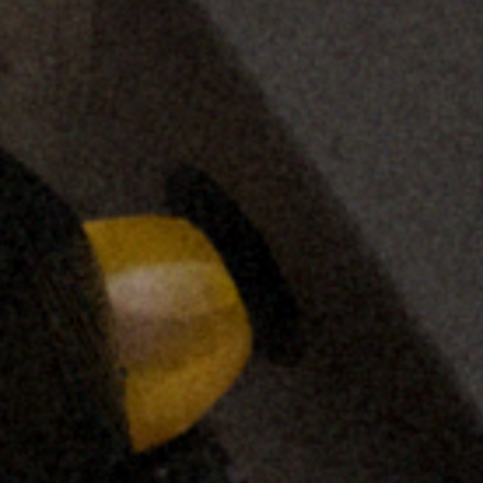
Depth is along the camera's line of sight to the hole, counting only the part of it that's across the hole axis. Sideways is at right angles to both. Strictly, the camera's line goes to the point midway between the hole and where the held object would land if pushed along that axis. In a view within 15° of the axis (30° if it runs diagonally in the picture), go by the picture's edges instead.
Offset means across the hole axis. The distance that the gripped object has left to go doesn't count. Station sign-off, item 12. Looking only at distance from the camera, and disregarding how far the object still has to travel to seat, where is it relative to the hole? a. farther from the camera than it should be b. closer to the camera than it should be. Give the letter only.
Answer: b

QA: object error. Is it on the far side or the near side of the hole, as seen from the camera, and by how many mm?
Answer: Near side, 10 mm

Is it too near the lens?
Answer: Yes

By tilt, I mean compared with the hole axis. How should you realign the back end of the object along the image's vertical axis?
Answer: Tilt it down

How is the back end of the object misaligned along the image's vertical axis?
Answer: Tilted up

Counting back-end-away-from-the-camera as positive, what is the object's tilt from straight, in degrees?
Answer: 18 degrees

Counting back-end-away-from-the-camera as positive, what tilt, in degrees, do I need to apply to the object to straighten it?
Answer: -18 degrees
